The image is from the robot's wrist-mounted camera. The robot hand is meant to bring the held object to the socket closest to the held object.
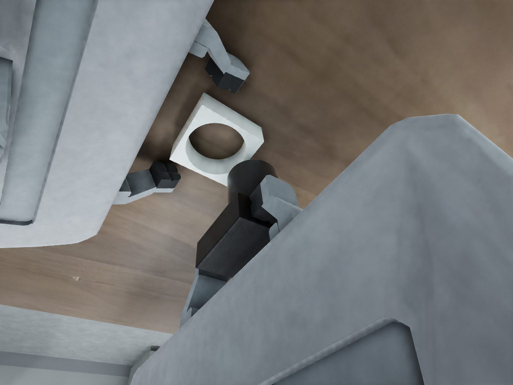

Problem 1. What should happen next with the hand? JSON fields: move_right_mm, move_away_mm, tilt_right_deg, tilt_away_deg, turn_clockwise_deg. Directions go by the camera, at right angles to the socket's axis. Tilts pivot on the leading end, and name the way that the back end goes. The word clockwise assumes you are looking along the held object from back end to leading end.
{"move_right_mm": -24.1, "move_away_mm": -19.2, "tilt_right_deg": -1, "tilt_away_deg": 0, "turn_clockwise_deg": 0}
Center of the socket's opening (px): (216, 150)
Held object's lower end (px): (252, 179)
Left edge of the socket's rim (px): (185, 151)
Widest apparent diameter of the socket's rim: 61 px
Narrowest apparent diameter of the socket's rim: 51 px
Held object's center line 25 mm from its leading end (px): (255, 204)
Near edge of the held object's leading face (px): (252, 158)
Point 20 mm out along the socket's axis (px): (215, 167)
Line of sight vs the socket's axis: 33°
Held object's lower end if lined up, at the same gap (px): (216, 158)
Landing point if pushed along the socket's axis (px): (251, 171)
